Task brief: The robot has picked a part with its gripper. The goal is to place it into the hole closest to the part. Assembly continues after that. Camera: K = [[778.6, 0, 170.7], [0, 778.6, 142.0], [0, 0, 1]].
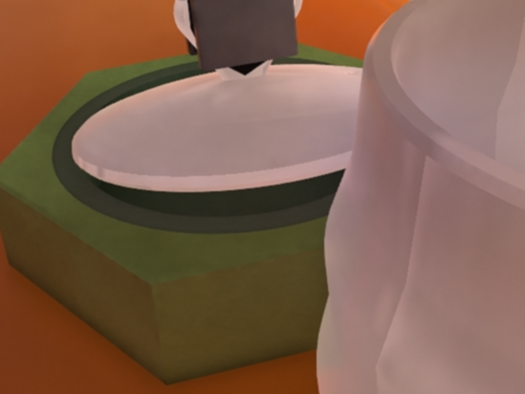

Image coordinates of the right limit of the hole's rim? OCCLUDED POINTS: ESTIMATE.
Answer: (389, 115)

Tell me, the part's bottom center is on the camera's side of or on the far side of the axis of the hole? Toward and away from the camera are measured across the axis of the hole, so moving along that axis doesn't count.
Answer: camera's side

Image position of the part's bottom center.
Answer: (244, 127)

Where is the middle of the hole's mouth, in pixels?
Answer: (230, 127)

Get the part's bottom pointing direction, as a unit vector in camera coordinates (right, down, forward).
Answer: [0.15, 0.94, 0.29]

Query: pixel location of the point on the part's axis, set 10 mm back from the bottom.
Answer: (239, 82)

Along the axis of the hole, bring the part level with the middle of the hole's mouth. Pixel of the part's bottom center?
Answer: (247, 163)

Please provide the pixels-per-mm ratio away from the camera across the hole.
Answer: 1.9

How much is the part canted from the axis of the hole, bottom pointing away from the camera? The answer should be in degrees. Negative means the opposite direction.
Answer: -11

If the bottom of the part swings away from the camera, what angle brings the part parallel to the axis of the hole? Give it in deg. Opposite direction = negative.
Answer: +11

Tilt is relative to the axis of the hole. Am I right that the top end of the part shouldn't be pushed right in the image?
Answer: No

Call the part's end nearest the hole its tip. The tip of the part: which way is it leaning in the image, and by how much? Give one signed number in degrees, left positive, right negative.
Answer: -3°
